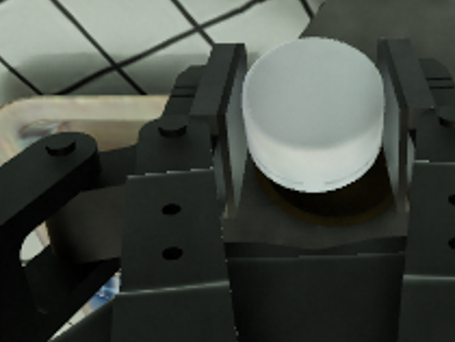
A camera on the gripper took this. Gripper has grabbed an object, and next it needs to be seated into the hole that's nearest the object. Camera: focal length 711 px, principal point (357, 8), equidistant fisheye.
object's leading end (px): (314, 133)
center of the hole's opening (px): (331, 160)
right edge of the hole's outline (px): (398, 169)
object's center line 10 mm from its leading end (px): (313, 108)
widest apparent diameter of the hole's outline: 135 px
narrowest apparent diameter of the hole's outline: 106 px
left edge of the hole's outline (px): (264, 151)
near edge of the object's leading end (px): (306, 192)
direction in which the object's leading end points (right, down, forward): [-0.03, 0.69, 0.73]
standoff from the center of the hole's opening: 13 mm
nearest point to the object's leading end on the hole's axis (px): (336, 126)
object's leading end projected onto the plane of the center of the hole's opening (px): (310, 167)

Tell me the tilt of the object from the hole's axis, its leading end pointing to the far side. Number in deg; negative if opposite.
6.5

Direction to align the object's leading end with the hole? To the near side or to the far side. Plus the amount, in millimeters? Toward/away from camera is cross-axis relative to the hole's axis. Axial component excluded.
3 mm to the far side

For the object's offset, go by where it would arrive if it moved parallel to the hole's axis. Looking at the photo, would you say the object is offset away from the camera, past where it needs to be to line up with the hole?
No
